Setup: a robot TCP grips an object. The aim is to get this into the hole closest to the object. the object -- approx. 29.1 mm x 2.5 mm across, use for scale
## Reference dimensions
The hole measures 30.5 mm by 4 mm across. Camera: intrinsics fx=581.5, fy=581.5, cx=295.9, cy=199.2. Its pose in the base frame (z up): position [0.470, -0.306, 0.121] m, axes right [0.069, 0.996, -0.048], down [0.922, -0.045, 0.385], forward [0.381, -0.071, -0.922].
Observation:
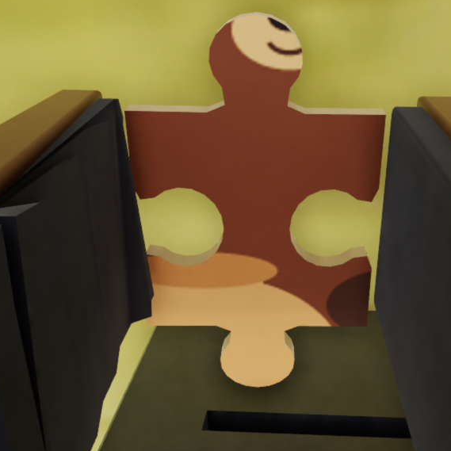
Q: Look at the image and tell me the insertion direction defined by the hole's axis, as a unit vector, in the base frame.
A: [1.00, -0.08, 0.00]
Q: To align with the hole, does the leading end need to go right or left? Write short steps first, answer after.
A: Leading end at (257, 380), hole at (310, 424)
Gap along the axis ≈ 6.2 mm
Pushed straight in, it lands at (258, 415)
Its miss has a component of 51.3 px left
Scale that way ≈ 6.92 px/mm
Offset = 51.3 / 6.92 = 7.4 mm
Answer: Right
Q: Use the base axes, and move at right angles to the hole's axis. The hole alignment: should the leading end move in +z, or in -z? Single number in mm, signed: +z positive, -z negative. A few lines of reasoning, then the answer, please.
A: Move right ≈ 7.4 mm, along [0.07, 0.99, -0.07]
Move away from the camera ≈ -1.9 mm, along [-0.01, -0.07, -1.00]
z: 7.4 × -0.07 + -1.9 × -1.0 = 1.4 mm
Answer: 1.4
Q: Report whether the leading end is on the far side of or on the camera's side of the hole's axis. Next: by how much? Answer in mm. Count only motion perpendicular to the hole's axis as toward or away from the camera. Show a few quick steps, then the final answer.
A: Leading end at (257, 380), hole at (310, 424)
Gap along the axis ≈ 6.2 mm
Pushed straight in, it lands at (258, 415)
Its miss has a component of 9.6 px away from the camera
Scale that way ≈ 5.08 px/mm
Offset = 9.6 / 5.08 = 1.9 mm
Answer: Far side, 1.9 mm
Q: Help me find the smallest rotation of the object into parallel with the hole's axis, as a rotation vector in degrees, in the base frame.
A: [0, -2, 1]
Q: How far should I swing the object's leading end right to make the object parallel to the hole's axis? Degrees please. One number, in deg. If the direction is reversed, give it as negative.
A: 1
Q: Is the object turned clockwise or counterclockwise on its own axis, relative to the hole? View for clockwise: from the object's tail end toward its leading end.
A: Counterclockwise
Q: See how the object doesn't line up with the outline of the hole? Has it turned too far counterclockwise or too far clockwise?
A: counterclockwise
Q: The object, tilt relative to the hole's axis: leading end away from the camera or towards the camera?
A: Away
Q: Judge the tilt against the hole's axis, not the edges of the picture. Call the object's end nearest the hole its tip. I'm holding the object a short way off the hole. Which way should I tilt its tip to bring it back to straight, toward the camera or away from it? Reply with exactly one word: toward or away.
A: toward
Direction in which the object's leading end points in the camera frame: [-0.02, 0.91, 0.42]
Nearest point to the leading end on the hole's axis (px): (310, 389)
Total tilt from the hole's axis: 2°
